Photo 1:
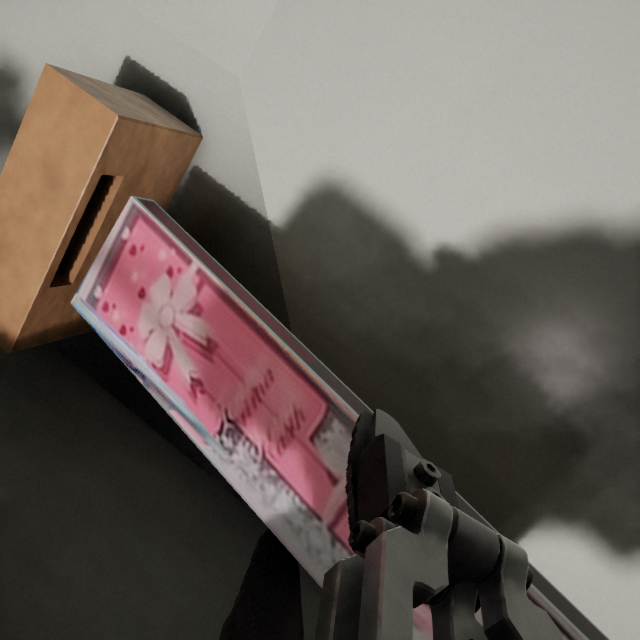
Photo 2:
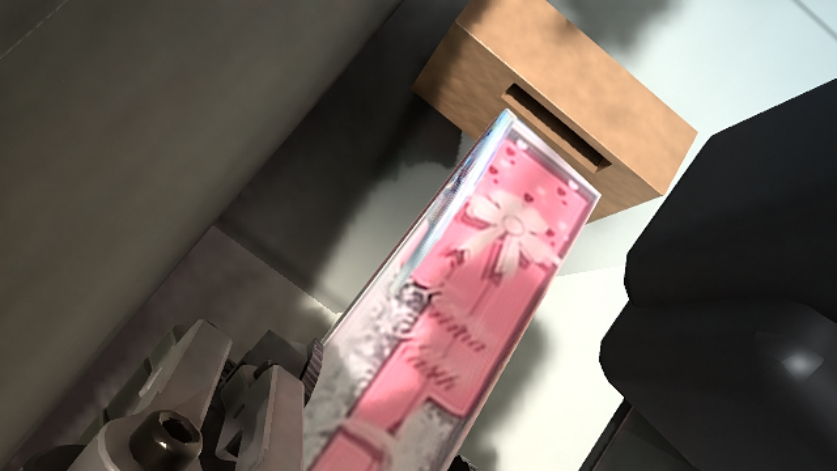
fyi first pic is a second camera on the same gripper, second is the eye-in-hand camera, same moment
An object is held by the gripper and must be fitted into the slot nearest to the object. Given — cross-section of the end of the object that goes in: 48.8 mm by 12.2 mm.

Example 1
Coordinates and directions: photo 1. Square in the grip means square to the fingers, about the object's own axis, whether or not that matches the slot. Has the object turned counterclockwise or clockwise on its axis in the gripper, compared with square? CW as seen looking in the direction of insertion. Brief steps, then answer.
Across its leading end, its midline runs from (81, 302) to (142, 197)
Square in the fingers, that would run from (83, 302) to (140, 196)
So it's rolled about 2° clockwise
So: clockwise
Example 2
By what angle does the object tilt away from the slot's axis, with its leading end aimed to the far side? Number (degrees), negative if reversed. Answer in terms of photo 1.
8
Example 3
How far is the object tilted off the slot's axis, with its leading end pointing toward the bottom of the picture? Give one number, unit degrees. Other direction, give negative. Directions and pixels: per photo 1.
-7
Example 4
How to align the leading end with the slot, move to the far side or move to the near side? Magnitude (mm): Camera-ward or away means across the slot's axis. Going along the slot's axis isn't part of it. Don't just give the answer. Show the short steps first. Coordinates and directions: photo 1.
Photo 1: leading end at (110, 251), slot at (86, 232)
Photo 2: leading end at (546, 157), slot at (555, 129)
Let g be the gap along the axis, d the offset away from photo 1's camera, and s the offset downward in photo 1
s ≈ 0.0 mm
In photo 1 it looks 10.7 mm out along the axis: 0.85 g + 0.52 d = 10.7
In photo 2 it looks 2.8 mm across the axis (right is positive): -0.63 d - 0.78 s = 2.8
Solving: g = 15.3 mm, d = -4.4 mm
So: 4.4 mm to the far side
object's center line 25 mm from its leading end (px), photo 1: (152, 294)
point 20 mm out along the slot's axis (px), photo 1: (124, 262)
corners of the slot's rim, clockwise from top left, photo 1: (101, 174), (124, 176), (72, 284), (48, 287)
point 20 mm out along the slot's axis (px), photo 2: (531, 167)
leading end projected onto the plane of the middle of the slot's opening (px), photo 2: (564, 129)
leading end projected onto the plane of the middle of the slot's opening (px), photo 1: (81, 228)
